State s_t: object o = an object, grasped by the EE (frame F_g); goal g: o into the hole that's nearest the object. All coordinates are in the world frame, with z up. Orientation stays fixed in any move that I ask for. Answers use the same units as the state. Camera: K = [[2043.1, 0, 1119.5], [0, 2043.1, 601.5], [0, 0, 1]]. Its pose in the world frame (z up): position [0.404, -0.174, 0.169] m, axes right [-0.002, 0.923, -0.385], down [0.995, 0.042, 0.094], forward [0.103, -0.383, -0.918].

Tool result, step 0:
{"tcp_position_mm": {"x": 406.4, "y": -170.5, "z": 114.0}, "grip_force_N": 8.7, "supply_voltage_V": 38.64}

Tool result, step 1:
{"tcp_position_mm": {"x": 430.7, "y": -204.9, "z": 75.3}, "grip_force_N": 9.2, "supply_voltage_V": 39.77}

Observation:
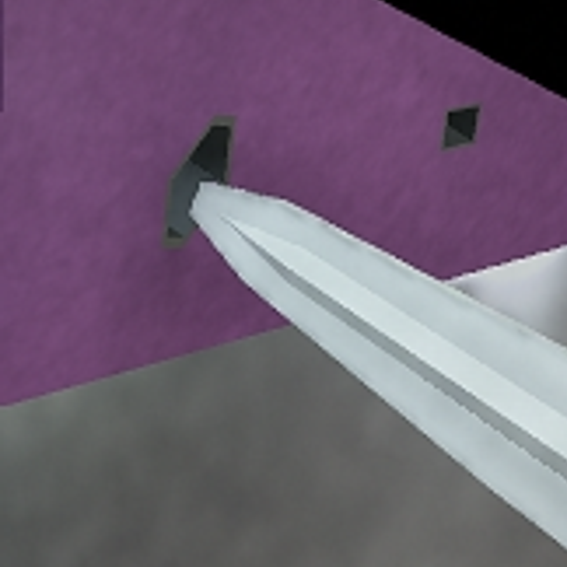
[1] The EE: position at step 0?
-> {"x": 406.4, "y": -170.5, "z": 114.0}

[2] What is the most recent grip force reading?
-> 9.2 N

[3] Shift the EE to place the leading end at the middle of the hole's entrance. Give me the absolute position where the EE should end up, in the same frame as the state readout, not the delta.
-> {"x": 429.1, "y": -210.2, "z": 70.4}
